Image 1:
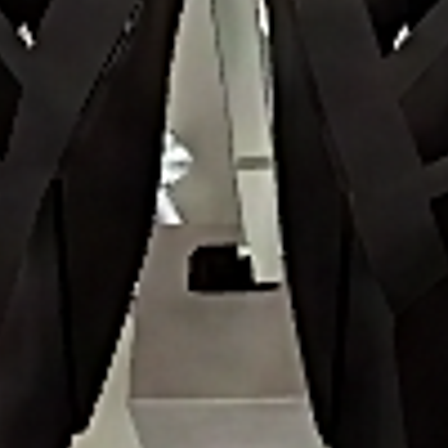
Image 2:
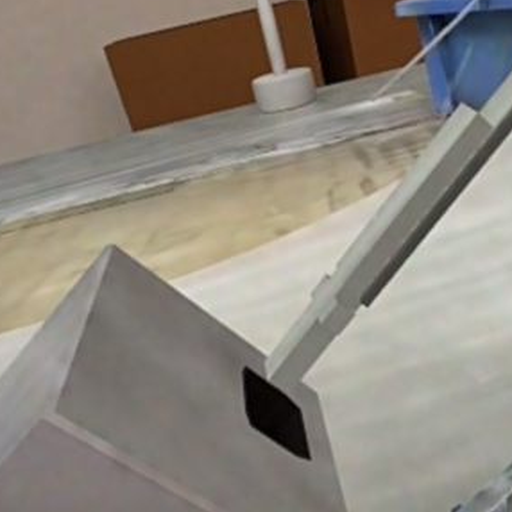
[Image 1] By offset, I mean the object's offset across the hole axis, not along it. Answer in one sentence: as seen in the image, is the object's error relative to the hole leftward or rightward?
Its error is rightward.
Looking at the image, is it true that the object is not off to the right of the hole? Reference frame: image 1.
No
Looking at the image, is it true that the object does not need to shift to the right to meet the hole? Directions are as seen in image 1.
Yes
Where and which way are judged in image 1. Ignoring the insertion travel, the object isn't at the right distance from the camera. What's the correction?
Move it farther from the camera.
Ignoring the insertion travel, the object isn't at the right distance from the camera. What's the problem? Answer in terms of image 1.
It's too close to the camera.
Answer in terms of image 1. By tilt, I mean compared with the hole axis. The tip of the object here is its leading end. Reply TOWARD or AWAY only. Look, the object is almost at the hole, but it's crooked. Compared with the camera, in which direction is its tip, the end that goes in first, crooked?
AWAY
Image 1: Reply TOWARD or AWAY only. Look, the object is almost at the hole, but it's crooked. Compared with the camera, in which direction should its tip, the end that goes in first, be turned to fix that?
TOWARD
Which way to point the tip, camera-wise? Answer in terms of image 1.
Toward the camera.
